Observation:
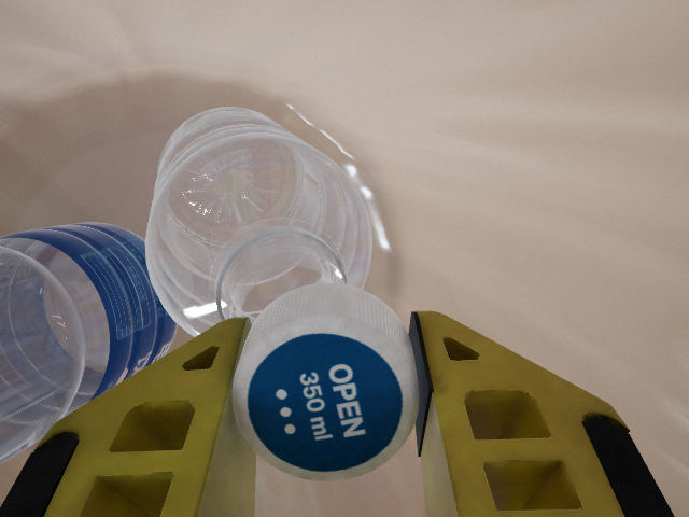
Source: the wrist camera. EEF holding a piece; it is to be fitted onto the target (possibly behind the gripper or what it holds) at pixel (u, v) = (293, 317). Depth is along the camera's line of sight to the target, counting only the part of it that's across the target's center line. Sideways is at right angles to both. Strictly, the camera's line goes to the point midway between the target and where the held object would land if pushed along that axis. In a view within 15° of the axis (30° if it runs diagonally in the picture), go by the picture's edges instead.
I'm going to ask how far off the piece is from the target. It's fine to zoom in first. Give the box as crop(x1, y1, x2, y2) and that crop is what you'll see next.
crop(170, 220, 450, 500)
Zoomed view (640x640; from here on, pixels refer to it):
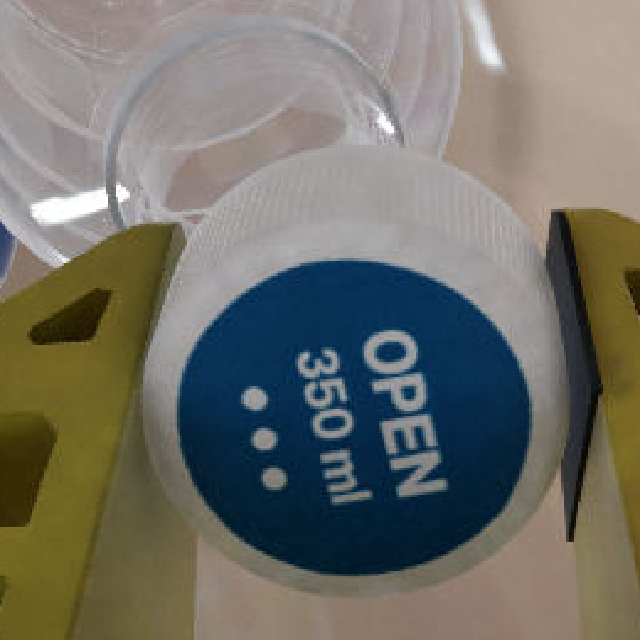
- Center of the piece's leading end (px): (362, 325)
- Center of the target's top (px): (282, 224)
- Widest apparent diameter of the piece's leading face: 387 px
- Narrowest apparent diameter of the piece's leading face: 349 px
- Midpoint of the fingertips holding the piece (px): (362, 238)
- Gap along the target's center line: 20 mm
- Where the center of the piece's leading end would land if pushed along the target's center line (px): (312, 224)
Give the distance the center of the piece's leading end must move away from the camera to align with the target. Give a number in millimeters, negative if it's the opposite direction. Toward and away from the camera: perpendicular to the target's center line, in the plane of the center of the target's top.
-1
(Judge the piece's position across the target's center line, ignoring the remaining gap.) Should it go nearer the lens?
Yes
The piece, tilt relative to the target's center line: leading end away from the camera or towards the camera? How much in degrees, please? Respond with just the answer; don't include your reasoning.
Away, 7°
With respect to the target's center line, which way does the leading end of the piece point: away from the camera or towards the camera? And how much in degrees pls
Away, 7°
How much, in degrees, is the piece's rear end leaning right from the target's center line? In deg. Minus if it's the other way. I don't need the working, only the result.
-14
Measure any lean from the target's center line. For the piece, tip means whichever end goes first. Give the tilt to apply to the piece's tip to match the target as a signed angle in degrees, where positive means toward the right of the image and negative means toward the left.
-14°
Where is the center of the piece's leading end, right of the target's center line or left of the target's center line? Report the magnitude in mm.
Right, 2 mm
